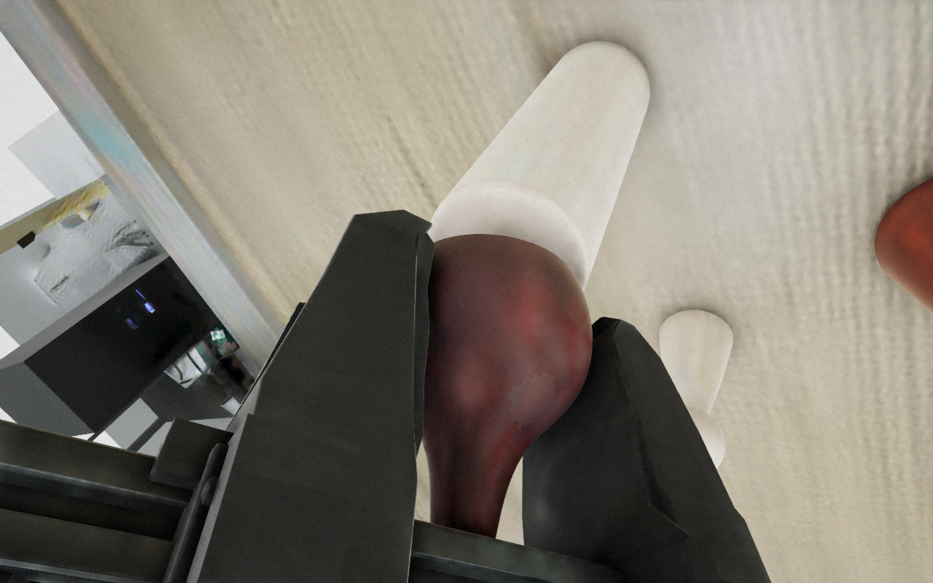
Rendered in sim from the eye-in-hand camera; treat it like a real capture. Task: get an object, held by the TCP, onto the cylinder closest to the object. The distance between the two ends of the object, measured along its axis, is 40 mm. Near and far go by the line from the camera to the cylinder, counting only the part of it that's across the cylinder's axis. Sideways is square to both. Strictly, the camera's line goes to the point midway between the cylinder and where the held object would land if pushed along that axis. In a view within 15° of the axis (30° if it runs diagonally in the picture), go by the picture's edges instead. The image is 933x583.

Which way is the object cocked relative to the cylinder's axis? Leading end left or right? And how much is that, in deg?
Left, 19°

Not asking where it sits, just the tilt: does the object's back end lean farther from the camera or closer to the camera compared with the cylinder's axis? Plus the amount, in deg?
Farther, 14°

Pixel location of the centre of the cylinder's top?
(502, 263)

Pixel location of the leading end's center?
(491, 287)

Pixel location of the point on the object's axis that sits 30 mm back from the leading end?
(469, 472)

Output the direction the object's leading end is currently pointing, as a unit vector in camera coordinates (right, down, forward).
[0.12, -0.84, 0.53]

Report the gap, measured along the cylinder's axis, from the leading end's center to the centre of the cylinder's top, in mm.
7.3 mm

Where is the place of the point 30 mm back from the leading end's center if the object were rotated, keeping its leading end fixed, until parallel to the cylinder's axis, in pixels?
(413, 425)

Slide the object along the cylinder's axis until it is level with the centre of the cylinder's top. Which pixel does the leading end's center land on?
(504, 263)
